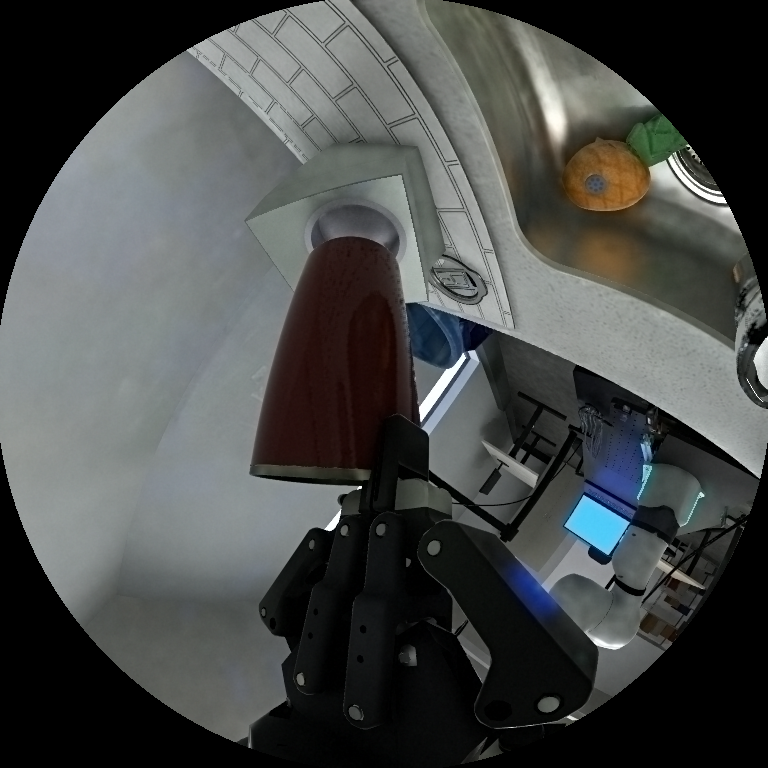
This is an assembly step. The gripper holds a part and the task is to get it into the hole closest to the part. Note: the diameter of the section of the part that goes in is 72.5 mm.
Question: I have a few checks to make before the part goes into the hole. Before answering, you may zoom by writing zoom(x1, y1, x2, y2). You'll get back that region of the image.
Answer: zoom(130, 170, 540, 580)
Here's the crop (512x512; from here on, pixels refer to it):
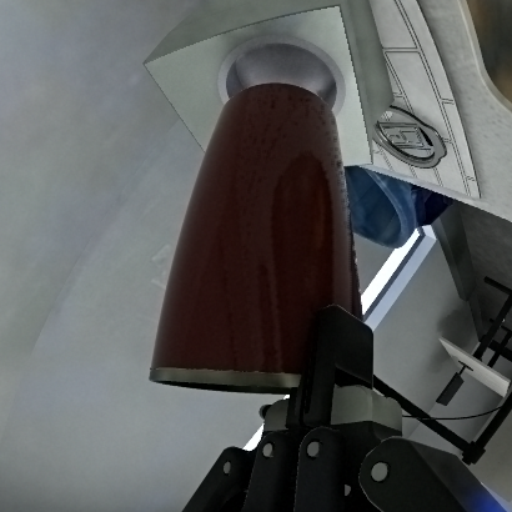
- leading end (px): (277, 128)
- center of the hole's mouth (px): (280, 91)
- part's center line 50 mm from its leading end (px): (270, 197)
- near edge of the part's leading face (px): (290, 82)
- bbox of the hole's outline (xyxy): [226, 43, 336, 131]
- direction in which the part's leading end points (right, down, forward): [0.00, -0.92, 0.40]
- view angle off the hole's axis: 36.2°
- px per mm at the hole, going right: 1.5
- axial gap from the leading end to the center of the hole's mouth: 37 mm
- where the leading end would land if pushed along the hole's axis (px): (286, 92)
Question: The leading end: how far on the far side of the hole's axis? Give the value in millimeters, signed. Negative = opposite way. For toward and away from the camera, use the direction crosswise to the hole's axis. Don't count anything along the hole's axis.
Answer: 0
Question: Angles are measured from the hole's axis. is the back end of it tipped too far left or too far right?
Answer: right
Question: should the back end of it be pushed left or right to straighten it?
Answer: left
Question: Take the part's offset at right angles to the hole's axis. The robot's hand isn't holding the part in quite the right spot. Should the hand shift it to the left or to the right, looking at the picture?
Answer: It should shift it to the left.
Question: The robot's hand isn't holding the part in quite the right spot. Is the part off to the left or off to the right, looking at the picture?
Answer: It's off to the right.
